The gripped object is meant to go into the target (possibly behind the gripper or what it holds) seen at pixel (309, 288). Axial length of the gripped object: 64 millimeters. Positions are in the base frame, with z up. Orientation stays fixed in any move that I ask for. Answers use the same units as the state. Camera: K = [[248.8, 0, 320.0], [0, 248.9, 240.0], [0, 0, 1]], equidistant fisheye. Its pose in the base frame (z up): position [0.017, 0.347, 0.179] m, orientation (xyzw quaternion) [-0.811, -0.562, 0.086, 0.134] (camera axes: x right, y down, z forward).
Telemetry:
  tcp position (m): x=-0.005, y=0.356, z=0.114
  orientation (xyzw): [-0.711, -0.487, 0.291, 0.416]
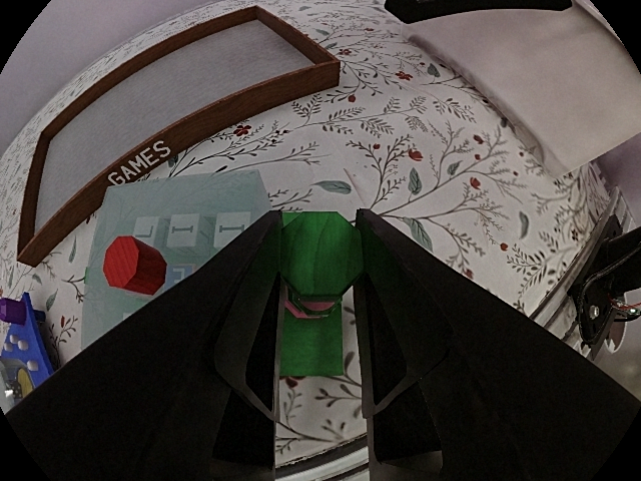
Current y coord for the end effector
0.356 m

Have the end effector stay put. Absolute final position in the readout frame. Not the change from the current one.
x=-0.005, y=0.356, z=0.114
